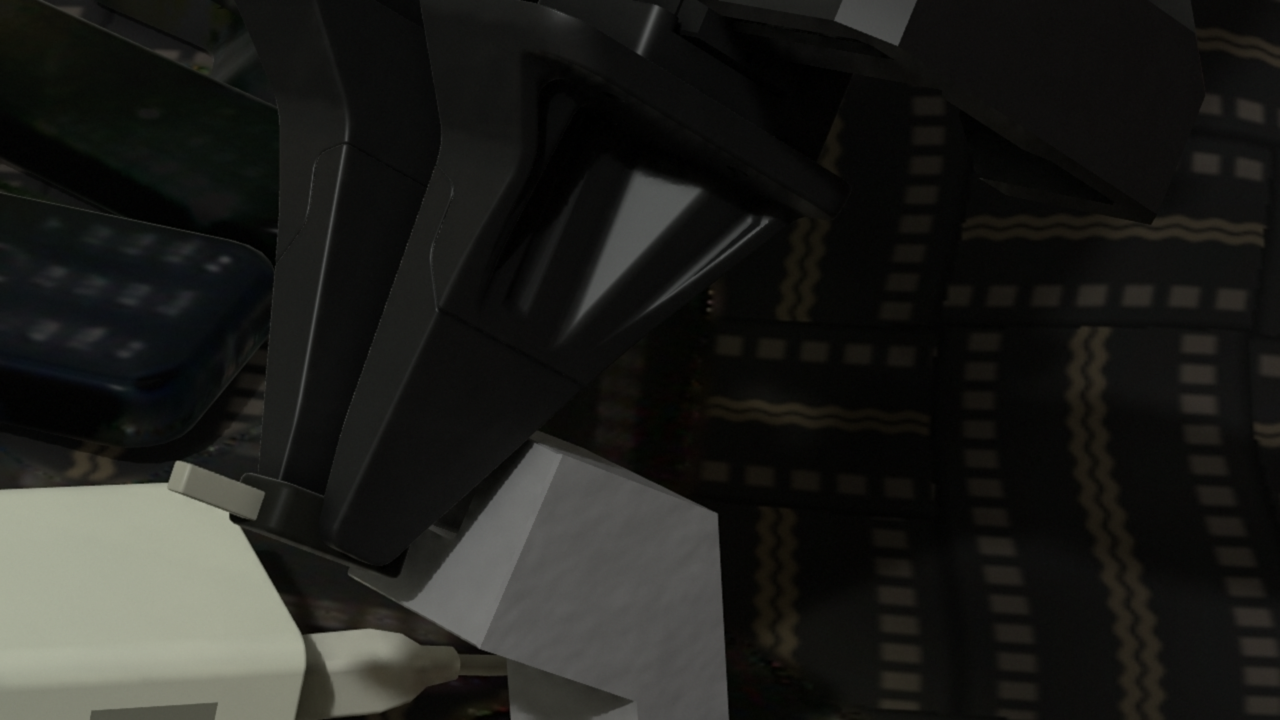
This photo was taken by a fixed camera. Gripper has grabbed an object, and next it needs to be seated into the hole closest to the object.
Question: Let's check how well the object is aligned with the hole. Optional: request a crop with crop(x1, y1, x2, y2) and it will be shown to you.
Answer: crop(90, 210, 570, 690)
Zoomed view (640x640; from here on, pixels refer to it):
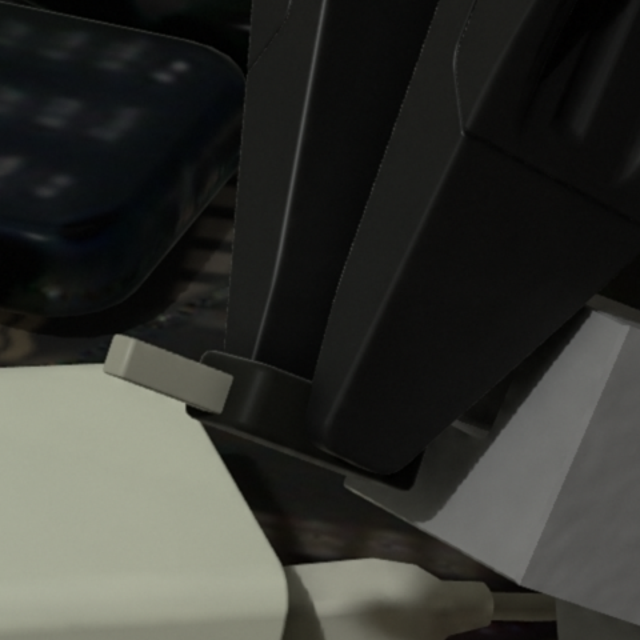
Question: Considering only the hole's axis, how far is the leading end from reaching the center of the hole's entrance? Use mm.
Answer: 6 mm
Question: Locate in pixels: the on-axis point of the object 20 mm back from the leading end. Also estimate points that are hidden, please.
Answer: x=248, y=399
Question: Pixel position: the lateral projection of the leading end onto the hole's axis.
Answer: x=420, y=358
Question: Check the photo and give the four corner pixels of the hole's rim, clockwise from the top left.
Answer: x=445, y=307, x=525, y=348, x=485, y=443, x=406, y=400
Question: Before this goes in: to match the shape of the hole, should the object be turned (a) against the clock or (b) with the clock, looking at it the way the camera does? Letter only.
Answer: b
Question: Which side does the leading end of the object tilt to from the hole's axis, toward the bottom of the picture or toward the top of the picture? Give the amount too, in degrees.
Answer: 1.0° down
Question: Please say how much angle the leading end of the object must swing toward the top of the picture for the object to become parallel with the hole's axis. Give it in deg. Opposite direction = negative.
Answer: +1.0
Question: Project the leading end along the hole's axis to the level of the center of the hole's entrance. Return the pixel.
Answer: x=441, y=470
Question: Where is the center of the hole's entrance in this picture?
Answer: x=465, y=374
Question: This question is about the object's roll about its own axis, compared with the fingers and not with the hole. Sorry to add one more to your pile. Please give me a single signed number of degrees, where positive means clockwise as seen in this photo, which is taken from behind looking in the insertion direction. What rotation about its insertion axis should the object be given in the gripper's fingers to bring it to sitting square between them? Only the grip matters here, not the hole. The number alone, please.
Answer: 2.2
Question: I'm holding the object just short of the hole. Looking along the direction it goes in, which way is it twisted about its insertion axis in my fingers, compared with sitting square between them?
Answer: Counterclockwise
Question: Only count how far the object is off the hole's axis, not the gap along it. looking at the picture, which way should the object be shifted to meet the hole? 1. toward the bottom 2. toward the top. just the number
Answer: 2
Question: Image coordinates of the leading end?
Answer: x=396, y=454
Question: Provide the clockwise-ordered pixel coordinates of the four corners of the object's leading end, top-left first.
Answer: x=375, y=412, x=441, y=430, x=418, y=497, x=352, y=478
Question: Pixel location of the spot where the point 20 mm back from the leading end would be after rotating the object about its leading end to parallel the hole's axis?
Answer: x=246, y=402
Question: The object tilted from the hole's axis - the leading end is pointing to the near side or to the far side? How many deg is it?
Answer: 0.4° to the far side
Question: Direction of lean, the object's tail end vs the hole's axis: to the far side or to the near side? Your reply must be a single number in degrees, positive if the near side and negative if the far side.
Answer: +0.4
